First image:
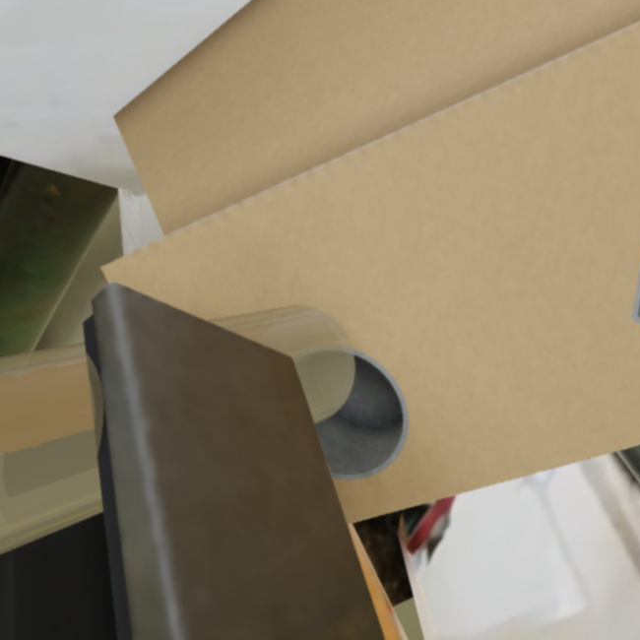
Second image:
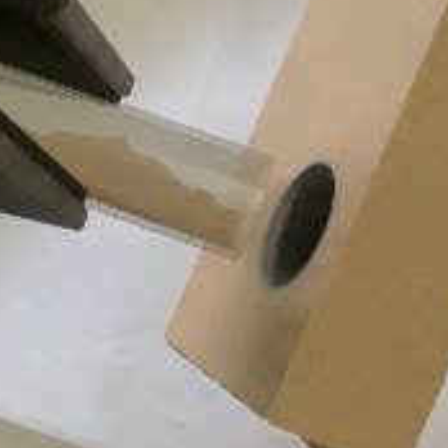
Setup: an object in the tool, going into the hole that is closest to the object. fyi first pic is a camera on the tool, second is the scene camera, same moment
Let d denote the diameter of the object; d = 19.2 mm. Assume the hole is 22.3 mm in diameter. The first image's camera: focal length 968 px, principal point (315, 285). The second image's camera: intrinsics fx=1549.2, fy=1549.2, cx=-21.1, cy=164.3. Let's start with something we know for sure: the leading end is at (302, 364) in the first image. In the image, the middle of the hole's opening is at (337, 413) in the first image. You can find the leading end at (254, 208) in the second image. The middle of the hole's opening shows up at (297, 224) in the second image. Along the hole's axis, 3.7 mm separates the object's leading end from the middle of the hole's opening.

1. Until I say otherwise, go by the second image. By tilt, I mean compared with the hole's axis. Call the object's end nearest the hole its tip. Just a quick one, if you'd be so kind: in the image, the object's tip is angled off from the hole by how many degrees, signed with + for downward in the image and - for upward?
-3.7°
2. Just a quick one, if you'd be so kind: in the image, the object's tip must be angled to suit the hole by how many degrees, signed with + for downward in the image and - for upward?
+3.7°
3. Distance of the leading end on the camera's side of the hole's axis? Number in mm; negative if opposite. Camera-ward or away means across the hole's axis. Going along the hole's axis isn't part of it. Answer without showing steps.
-10.8
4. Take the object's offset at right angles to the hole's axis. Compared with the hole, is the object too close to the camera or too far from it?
Too far
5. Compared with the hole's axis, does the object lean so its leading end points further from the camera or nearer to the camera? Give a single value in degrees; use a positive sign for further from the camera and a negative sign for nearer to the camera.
-14.2
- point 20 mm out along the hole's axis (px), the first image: (296, 467)
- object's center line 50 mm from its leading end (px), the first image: (95, 424)
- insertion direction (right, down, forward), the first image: [0.32, -0.28, 0.90]
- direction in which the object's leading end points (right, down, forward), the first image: [0.47, -0.07, 0.88]
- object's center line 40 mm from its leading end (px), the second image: (36, 131)
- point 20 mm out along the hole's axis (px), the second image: (191, 179)
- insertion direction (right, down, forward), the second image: [0.91, 0.38, 0.20]
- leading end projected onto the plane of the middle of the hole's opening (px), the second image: (273, 216)
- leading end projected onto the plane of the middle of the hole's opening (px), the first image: (309, 356)
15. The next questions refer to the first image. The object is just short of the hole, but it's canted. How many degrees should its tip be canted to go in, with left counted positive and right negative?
+9.4°
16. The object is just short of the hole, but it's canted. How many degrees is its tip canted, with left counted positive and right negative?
-9.4°
